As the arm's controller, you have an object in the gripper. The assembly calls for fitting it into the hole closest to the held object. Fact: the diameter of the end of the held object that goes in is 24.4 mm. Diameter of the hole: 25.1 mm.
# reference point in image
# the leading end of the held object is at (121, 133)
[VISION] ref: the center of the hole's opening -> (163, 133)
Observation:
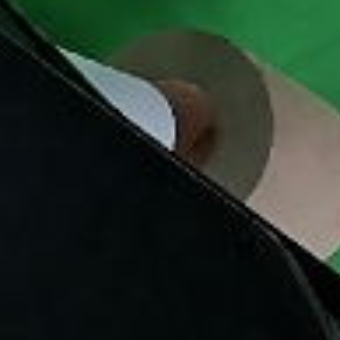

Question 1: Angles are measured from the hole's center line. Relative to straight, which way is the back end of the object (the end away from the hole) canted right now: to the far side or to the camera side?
Camera side

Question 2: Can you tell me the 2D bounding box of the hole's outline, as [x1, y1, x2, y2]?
[113, 79, 217, 188]

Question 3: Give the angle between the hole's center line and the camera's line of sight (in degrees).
31°

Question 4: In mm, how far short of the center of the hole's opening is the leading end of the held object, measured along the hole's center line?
15.8 mm

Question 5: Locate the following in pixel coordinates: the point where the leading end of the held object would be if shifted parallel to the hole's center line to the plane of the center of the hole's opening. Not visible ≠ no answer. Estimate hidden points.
(157, 149)

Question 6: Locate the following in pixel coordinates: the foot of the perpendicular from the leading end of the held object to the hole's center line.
(128, 116)

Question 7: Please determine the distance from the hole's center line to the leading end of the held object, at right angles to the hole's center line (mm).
3.9 mm
